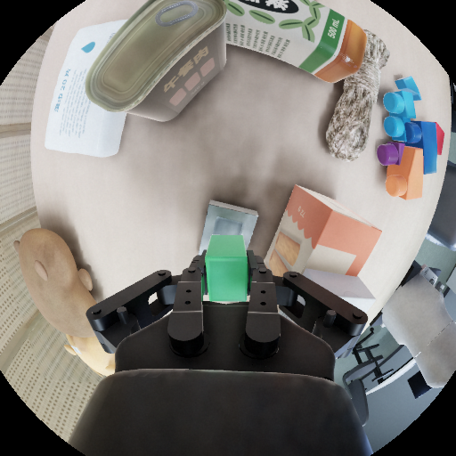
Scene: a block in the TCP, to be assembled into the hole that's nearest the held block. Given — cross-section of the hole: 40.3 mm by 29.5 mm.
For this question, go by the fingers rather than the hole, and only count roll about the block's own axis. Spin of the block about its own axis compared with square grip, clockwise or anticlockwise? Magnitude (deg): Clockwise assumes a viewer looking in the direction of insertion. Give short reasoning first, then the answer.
Across its leading end, its midline runs from (212, 255) to (244, 254)
Square in the fingers, that would run from (212, 254) to (244, 255)
So it's rolled about 2° anticlockwise
Answer: Anticlockwise, 2°

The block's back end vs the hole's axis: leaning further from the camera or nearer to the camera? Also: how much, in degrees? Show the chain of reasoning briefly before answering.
Leading end at (228, 254)
30 mm back along its center line: (227, 273)
If it were straight, that would be at (227, 277)
The difference has a component of 3.0 px nearer to the camera
At about 1.04 px/mm, that's 3.0 / 1.04 = 2.9 mm
Its back end leans asin(2.9 / 30) = 6° that way, so its leading end points further from the camera
Answer: Nearer, 6°

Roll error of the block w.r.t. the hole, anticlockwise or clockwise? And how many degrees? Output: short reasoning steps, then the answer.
Across its leading end, its midline runs from (212, 255) to (244, 254)
Matched to the hole, that would run from (212, 251) to (243, 258)
So it's rolled about 15° anticlockwise
Answer: Anticlockwise, 15°

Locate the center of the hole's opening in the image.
(226, 237)

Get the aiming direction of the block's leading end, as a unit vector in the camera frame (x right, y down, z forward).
[0.01, -0.33, 0.94]

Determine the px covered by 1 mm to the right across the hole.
1.0

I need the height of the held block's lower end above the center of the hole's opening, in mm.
33.5 mm

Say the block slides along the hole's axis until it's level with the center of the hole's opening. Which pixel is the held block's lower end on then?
(228, 237)
